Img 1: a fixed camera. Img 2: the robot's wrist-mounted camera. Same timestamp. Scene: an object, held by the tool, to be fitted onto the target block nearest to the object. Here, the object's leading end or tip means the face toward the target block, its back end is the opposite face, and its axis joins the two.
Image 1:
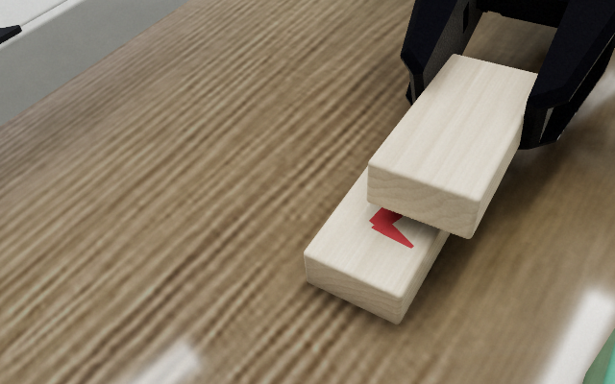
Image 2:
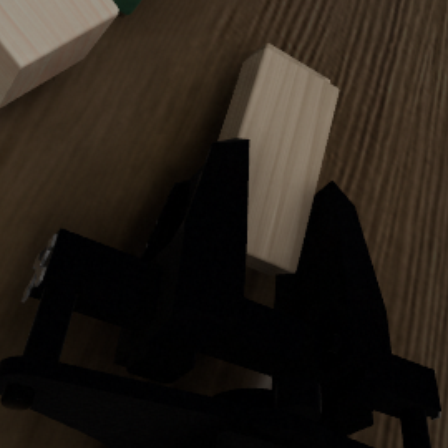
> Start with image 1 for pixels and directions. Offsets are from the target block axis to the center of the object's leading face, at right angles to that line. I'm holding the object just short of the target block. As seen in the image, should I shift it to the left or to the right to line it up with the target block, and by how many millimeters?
To the left, 13.8 mm
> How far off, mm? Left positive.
-13.8 mm
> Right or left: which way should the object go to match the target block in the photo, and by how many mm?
Left, 13.8 mm
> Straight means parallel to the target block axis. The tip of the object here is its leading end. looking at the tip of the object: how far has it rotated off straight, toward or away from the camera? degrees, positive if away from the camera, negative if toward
-4°
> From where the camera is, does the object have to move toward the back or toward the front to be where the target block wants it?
front
